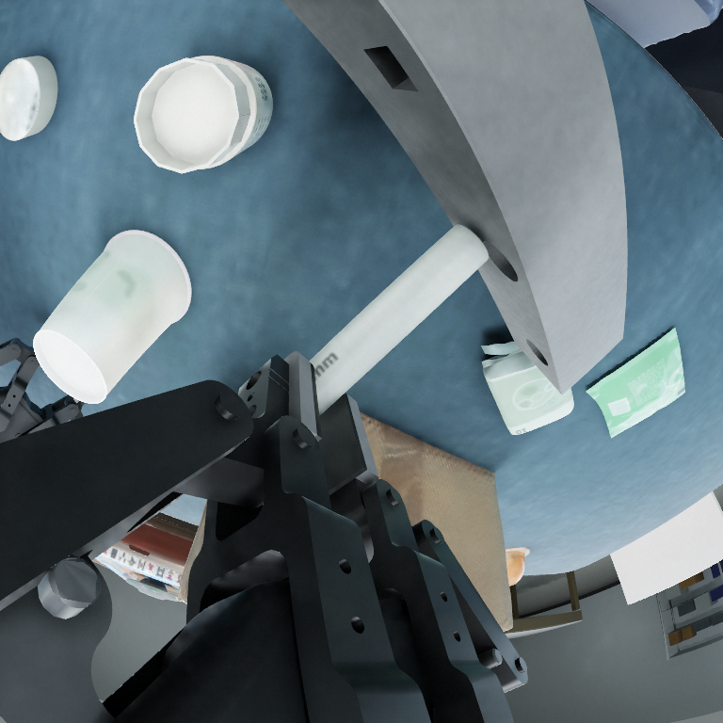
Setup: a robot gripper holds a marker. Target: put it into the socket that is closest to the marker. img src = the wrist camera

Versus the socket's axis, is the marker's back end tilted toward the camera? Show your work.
Leading end at (472, 241)
50 mm back along its center line: (358, 346)
If it were straight, that would be at (356, 340)
The difference has a component of 3.6 px toward the camera
At about 0.63 px/mm, that's 3.6 / 0.63 = 5.7 mm
Its back end leans asin(5.7 / 50) = 7° that way, so its leading end points away from the camera
Answer: Yes

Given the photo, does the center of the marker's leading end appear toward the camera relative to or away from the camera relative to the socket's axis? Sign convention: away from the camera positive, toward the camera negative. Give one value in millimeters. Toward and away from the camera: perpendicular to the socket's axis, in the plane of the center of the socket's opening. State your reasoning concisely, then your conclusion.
Leading end at (472, 241), socket at (500, 261)
Gap along the axis ≈ 2.9 mm
Pushed straight in, it lands at (478, 236)
Its miss has a component of 0.1 px toward the camera
Scale that way ≈ 0.75 px/mm
Offset = 0.1 / 0.75 = 0.1 mm
Answer: -0.1

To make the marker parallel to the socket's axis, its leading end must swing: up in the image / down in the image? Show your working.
Leading end at (472, 241)
50 mm back along its center line: (358, 346)
If it were straight, that would be at (356, 340)
The difference has a component of 6.6 px down in the image
At about 3.11 px/mm, that's 6.6 / 3.11 = 2.1 mm
Its back end leans asin(2.1 / 50) = 2° that way, so its leading end points up in the image
Answer: Down
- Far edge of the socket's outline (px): (495, 264)
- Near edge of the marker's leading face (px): (477, 235)
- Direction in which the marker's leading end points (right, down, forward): [0.73, -0.68, -0.11]
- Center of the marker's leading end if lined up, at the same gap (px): (494, 267)
